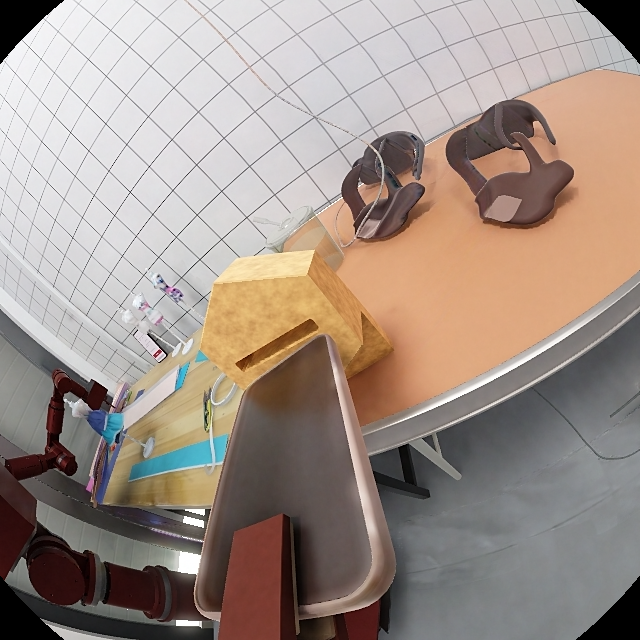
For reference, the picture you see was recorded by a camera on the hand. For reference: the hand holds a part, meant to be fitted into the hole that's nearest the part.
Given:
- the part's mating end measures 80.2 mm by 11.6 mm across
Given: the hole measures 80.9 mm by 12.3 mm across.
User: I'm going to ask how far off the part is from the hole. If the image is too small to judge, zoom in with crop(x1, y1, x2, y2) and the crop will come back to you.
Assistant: crop(120, 270, 420, 570)
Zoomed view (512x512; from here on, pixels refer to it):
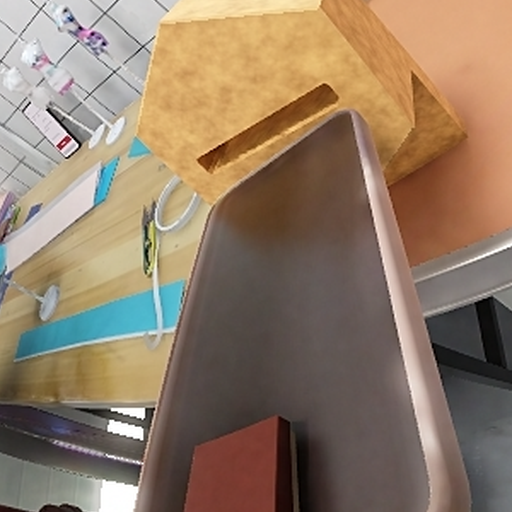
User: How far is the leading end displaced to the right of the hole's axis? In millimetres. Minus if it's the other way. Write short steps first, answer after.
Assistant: Leading end at x=285, y=161, hole at x=262, y=134
Gap along the axis ≈ 13.4 mm
Pushed straight in, it lands at x=290, y=141
Its miss has a component of 28.7 px to the right
Scale that way ≈ 2.24 px/mm
Offset = 28.7 / 2.24 = 12.8 mm
Answer: 12.8
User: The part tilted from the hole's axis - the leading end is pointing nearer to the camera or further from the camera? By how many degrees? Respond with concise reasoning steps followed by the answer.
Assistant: If it were straight, the part would be seen about 43° from end-on
It's seen about 29° from end-on
Its rear end leans 43 - 29 = 14° nearer to the camera, so its leading end points further from the camera
Answer: further, 14°
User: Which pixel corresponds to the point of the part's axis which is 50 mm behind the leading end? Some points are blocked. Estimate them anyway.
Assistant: x=279, y=233
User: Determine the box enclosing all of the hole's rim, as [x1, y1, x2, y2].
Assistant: [195, 81, 344, 176]
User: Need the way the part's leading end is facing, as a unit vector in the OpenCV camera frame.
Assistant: [-0.07, -0.34, 0.94]
